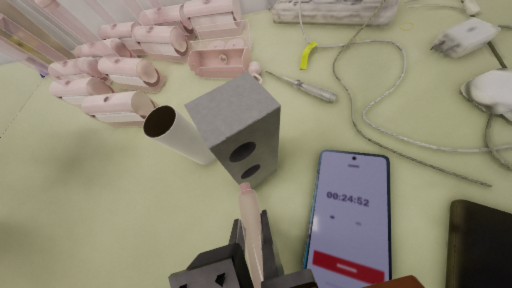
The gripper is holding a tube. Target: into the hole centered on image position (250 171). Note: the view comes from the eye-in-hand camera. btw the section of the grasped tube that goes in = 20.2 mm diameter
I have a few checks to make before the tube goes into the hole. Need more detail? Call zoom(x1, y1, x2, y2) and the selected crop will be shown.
zoom(180, 140, 320, 280)
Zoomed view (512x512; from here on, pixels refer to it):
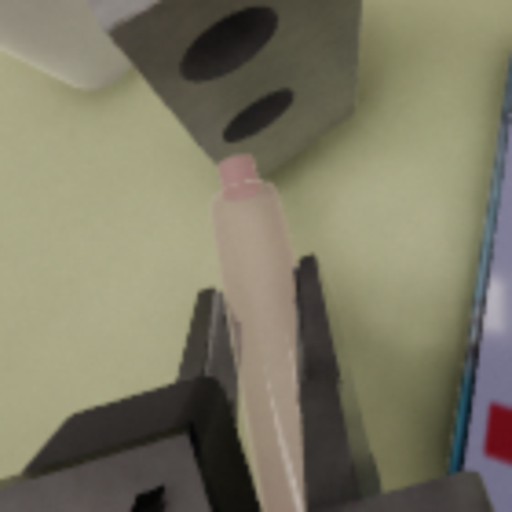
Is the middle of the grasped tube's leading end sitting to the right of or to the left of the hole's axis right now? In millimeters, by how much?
Left, 12.7 mm
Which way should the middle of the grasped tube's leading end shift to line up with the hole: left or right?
Right
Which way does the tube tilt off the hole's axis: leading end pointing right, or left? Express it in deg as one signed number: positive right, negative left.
18.1
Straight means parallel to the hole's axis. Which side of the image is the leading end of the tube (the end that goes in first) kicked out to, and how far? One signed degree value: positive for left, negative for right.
-18.1°
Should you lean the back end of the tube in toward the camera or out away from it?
away
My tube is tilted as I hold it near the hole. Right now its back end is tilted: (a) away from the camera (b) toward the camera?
b
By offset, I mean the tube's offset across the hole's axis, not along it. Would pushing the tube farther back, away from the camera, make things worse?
Yes
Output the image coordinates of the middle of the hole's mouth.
(259, 116)
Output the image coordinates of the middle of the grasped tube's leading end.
(235, 162)
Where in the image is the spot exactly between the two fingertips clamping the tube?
(266, 298)
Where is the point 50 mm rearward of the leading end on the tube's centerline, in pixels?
(277, 354)
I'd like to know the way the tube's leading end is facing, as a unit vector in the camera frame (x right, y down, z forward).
[-0.24, -0.80, 0.54]
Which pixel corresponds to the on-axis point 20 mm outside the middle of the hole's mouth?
(299, 176)
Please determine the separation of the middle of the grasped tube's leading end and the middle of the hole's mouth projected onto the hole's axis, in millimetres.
3.8 mm
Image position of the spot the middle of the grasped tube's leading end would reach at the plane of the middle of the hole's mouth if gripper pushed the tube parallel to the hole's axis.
(228, 151)
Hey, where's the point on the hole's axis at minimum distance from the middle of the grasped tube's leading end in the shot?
(266, 127)
